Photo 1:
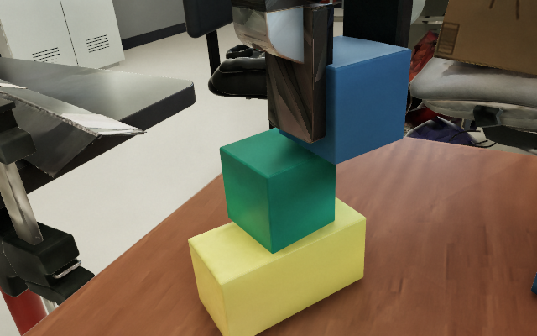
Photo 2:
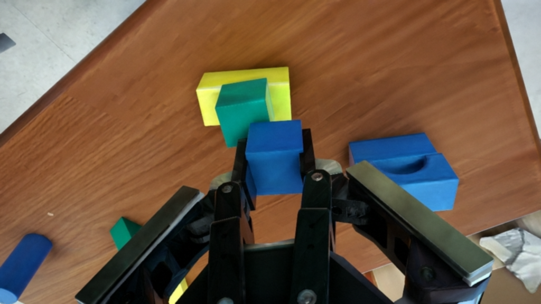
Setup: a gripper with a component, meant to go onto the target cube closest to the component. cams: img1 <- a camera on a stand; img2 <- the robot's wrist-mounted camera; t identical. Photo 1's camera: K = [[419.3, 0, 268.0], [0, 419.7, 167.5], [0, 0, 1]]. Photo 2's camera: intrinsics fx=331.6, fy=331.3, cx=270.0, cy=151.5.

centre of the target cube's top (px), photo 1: (276, 147)
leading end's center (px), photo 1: (339, 136)
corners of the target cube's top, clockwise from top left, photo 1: (217, 146), (283, 123), (337, 147), (266, 177)
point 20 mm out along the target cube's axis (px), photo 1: (273, 90)
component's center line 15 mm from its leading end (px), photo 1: (339, 93)
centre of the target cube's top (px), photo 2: (245, 125)
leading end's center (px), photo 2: (277, 142)
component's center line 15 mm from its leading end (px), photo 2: (277, 157)
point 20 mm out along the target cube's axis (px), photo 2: (242, 145)
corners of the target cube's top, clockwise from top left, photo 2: (213, 107), (265, 99), (274, 142), (227, 148)
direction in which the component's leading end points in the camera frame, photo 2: [0.03, -0.60, 0.80]
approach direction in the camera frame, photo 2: [0.02, -0.60, 0.80]
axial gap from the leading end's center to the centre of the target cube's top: 3.0 mm
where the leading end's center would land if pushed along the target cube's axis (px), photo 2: (277, 139)
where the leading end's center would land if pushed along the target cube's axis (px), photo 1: (338, 144)
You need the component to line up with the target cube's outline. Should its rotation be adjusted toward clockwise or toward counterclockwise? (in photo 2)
It should be adjusted toward counterclockwise.
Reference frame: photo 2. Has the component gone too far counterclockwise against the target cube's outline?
No
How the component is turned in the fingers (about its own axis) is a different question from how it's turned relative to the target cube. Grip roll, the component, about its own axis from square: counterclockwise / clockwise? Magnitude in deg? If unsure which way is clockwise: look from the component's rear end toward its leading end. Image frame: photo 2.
6° clockwise
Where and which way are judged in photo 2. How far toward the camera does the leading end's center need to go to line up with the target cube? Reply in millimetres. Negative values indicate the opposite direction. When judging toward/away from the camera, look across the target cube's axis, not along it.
8.1
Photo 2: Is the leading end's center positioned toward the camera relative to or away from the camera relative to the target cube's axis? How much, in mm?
8.1 mm away
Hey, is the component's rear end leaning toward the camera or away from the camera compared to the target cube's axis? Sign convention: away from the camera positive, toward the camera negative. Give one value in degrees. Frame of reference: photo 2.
0
